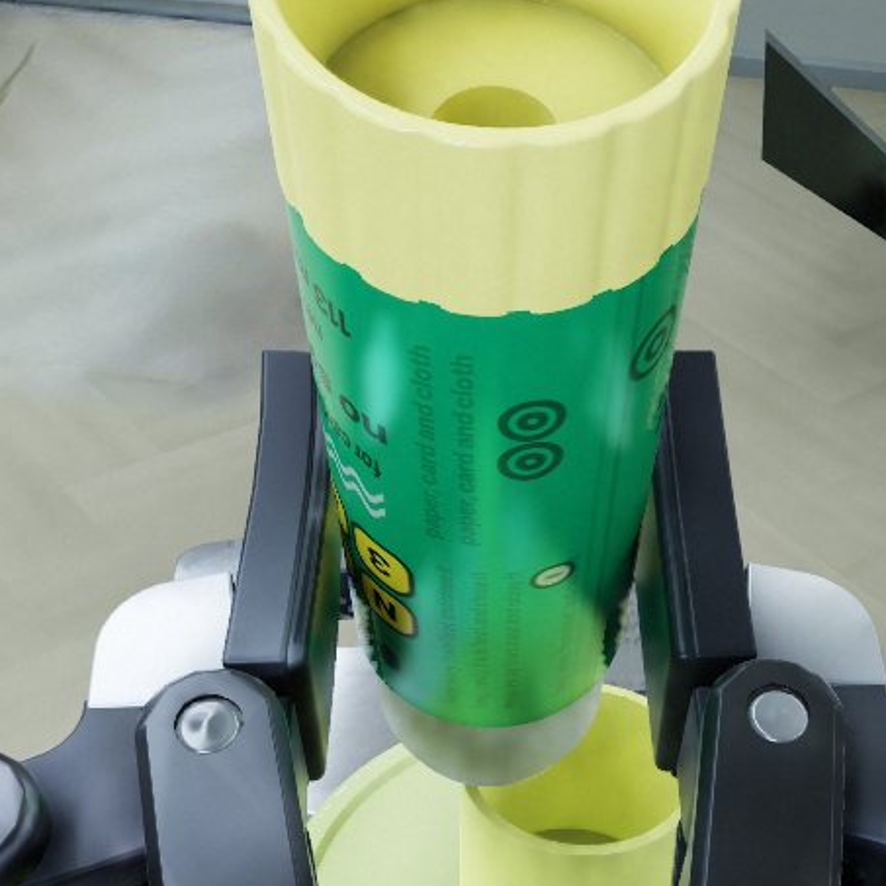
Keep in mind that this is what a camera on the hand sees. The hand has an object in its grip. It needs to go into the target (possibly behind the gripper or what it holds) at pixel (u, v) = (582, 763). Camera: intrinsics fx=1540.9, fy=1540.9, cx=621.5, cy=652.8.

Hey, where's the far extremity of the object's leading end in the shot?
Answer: (497, 607)
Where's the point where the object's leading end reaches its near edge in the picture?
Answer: (483, 789)
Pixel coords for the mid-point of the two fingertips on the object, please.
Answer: (489, 419)
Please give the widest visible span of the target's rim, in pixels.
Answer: 220
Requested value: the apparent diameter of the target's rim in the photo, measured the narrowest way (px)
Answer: 154
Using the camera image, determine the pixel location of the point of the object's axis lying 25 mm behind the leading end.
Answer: (491, 602)
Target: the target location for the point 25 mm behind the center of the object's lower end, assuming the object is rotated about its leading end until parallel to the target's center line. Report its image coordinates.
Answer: (494, 534)
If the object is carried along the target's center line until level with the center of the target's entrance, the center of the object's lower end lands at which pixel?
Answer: (489, 740)
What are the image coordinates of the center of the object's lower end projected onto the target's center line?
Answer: (585, 718)
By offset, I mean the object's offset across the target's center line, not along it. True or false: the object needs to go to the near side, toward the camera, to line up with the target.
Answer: True
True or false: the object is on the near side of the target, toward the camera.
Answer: False
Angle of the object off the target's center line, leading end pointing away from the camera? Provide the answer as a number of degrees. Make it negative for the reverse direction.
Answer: 23
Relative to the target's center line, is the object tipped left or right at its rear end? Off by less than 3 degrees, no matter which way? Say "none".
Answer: none
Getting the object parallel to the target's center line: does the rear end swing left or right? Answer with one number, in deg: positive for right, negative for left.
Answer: -1
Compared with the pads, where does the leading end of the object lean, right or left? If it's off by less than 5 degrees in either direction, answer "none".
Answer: none
